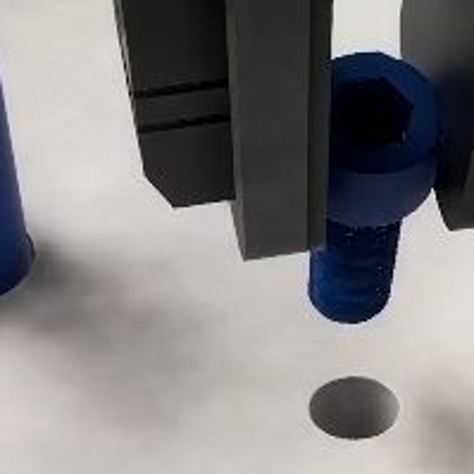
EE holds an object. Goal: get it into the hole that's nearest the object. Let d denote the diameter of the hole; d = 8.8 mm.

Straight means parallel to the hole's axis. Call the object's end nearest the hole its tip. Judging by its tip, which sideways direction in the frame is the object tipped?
Left
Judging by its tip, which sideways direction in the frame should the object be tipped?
Right
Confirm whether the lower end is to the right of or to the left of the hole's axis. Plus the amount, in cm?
left, 0.05 cm
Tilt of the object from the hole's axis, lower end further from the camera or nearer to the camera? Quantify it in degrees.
further, 19 degrees
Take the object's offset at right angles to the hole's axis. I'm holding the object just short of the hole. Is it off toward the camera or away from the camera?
It's off away from the camera.
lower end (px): [349, 289]
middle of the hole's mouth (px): [354, 407]
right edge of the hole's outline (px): [399, 407]
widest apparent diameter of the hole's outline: 88 px
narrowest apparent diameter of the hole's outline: 60 px
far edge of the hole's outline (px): [354, 376]
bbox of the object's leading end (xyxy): [307, 253, 390, 325]
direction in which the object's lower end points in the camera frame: [-0.10, 0.42, 0.90]
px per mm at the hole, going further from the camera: 6.9
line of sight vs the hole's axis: 47 degrees
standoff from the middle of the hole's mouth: 1.17 cm
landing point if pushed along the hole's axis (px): [349, 378]
